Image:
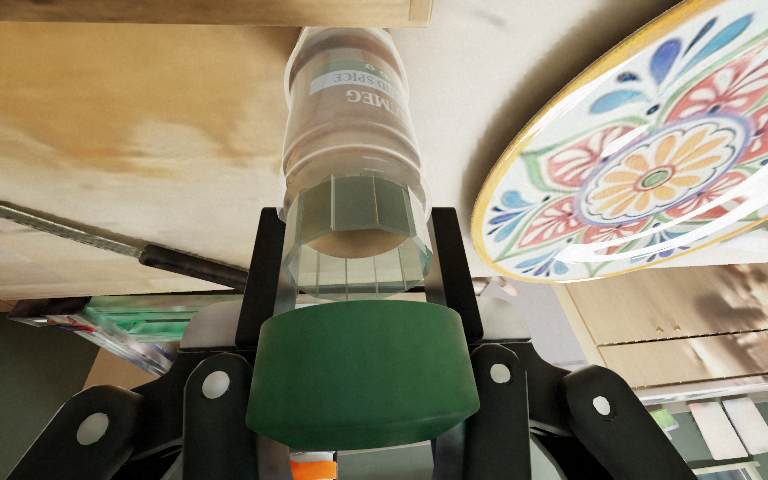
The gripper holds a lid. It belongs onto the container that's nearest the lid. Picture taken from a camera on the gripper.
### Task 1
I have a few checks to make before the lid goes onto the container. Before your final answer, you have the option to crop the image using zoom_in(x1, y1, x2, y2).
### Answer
zoom_in(180, 30, 570, 420)
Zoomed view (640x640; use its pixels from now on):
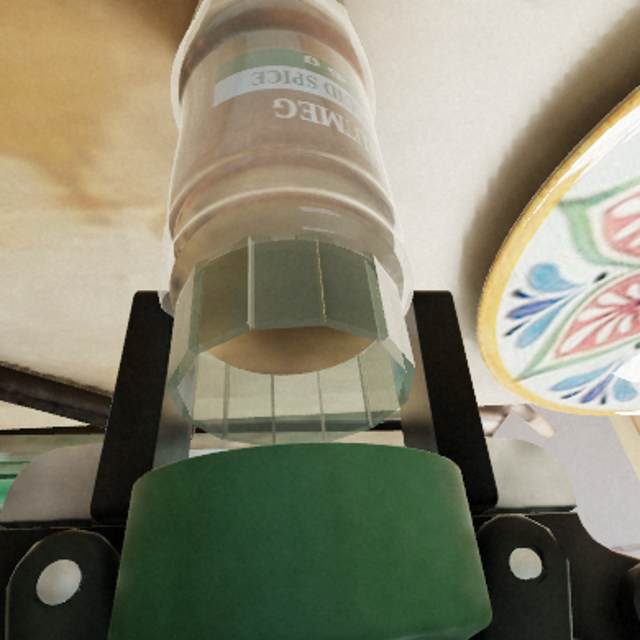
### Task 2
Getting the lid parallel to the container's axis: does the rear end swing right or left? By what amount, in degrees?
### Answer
1° right
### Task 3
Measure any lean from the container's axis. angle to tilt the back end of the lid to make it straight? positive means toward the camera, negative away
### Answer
+8°
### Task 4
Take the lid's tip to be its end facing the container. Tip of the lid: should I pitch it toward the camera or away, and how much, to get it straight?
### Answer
Away, 8°
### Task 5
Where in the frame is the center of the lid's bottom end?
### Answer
(300, 488)
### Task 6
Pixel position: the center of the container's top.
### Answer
(294, 394)
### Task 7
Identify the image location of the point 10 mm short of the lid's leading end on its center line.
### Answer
(303, 574)
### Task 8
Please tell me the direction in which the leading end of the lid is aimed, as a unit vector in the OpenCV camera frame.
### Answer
[-0.06, -0.88, 0.46]
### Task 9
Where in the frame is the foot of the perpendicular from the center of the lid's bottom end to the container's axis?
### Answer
(299, 488)
